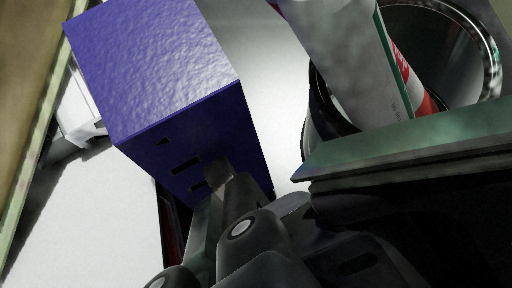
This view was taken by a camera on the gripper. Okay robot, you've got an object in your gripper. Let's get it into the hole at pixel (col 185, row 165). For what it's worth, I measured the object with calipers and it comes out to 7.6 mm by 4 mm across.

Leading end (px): [212, 162]
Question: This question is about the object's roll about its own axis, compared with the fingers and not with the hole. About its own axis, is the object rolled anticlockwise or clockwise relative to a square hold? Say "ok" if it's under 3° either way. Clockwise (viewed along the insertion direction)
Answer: Anticlockwise
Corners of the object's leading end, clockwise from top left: [199, 170], [219, 154], [225, 154], [205, 169]
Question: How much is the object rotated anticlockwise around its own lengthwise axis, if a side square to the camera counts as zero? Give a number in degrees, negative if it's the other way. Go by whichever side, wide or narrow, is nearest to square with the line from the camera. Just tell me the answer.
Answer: 21
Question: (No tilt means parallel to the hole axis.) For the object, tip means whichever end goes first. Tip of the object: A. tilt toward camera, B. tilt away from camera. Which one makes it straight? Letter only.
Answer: B
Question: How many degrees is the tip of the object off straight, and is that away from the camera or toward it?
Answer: 8°, toward the camera
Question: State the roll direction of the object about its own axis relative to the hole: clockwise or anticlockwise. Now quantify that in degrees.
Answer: Anticlockwise, 20°
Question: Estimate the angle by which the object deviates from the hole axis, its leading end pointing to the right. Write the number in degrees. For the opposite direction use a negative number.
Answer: -5
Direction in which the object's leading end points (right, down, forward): [-0.53, -0.82, 0.20]
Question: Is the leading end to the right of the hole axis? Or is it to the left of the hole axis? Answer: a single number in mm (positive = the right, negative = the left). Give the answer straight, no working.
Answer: 7.2
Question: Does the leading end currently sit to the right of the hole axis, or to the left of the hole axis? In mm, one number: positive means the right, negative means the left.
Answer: 7.2
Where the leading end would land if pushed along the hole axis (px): [207, 152]
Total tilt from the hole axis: 9°
